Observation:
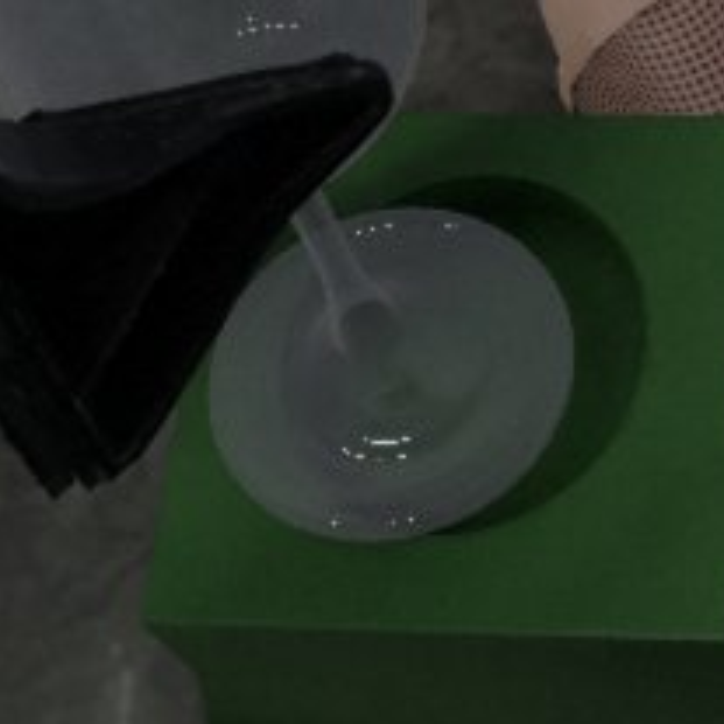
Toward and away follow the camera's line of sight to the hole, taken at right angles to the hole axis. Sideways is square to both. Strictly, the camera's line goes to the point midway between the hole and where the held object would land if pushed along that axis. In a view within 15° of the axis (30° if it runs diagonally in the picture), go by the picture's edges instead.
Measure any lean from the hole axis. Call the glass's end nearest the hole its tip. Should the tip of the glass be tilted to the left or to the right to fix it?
The tip should be tilted to the right.

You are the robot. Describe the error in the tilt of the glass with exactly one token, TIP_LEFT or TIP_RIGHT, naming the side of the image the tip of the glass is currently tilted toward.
TIP_LEFT

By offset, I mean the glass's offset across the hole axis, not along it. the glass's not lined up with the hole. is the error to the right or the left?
to the left
